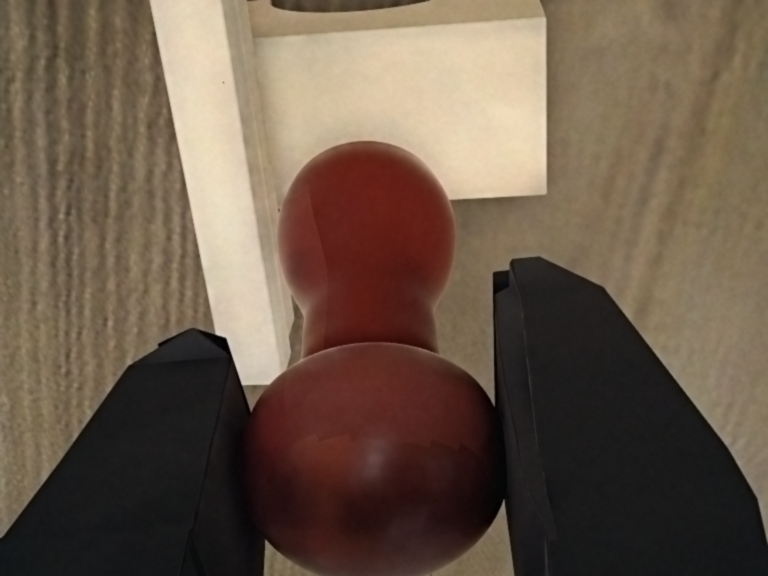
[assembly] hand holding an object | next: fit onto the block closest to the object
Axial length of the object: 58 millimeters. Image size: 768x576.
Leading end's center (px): (365, 207)
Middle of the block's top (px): (407, 119)
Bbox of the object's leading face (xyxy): [285, 137, 445, 270]
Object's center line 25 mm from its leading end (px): (369, 321)
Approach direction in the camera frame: [0.07, -0.49, 0.87]
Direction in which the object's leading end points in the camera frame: [-0.03, -0.62, 0.78]
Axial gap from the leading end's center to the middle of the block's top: 2.3 cm
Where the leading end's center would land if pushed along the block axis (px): (377, 150)
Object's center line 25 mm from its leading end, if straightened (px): (347, 294)

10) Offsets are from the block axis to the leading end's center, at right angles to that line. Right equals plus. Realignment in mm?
4 mm

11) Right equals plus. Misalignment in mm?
-4 mm

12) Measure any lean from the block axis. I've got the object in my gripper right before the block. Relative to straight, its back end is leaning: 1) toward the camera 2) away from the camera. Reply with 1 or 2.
2

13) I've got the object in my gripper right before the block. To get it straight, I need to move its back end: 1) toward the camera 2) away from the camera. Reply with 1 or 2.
1

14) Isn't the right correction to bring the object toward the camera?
Yes

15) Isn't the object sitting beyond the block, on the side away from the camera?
Yes

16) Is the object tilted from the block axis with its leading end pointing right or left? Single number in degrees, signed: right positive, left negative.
-7

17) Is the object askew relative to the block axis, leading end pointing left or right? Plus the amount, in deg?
7° left
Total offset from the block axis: 0.7 cm
